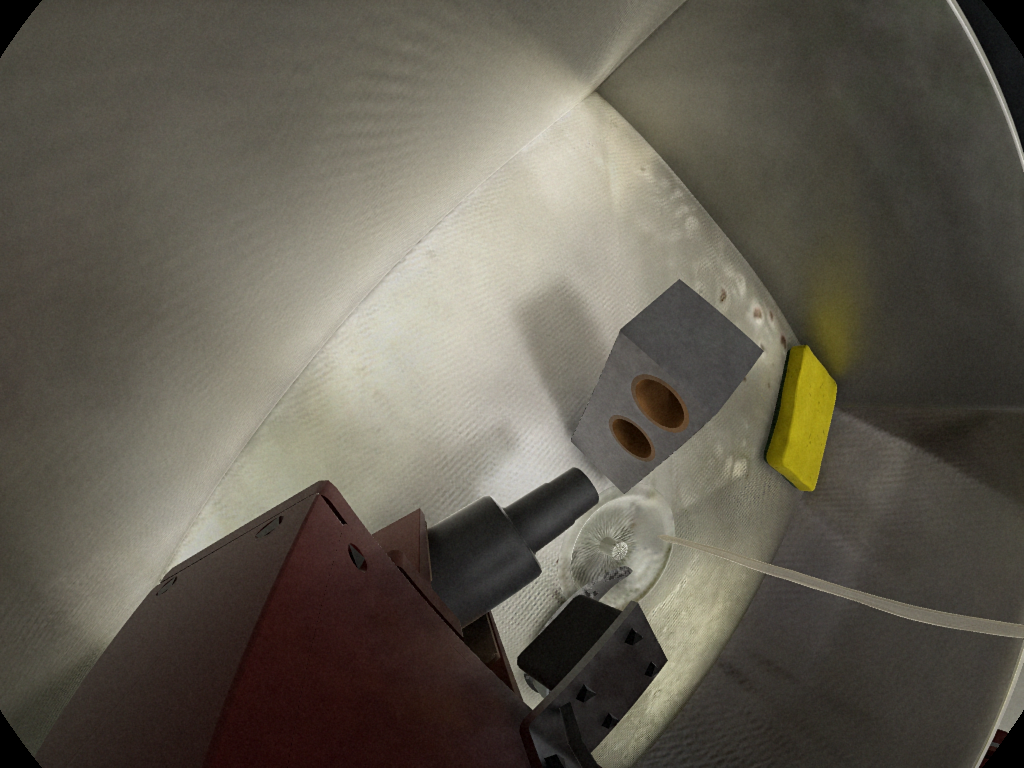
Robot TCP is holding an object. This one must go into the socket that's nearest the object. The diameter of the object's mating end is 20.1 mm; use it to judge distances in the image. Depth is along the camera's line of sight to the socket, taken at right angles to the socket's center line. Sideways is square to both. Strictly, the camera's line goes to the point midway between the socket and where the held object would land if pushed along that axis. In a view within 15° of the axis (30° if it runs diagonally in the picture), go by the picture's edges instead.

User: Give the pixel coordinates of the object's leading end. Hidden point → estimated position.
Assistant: x=586, y=484

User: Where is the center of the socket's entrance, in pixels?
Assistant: x=631, y=438

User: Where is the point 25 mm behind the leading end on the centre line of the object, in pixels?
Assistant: x=533, y=521

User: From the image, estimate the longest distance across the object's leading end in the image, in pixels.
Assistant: 44

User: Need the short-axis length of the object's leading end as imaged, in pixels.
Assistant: 11

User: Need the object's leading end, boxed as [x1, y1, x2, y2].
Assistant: [572, 465, 600, 502]

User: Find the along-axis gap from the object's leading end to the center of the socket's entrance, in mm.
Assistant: 31.7

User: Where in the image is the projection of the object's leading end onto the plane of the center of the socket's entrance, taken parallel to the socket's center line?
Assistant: x=638, y=432

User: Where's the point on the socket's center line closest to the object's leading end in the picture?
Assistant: x=581, y=488

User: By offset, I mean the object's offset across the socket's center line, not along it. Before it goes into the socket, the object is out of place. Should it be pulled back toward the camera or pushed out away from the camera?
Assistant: Pushed out

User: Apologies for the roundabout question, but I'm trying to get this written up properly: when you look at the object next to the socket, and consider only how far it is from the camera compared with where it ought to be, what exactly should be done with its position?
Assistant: Move it farther from the camera

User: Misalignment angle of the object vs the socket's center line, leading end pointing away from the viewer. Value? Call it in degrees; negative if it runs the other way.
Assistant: -4

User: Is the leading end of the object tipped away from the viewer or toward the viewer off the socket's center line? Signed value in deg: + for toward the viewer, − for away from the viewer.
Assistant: 4

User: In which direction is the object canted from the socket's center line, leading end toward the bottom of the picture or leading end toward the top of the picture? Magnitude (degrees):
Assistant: 8 degrees down

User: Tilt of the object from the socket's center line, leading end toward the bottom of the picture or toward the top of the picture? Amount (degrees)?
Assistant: 8 degrees down
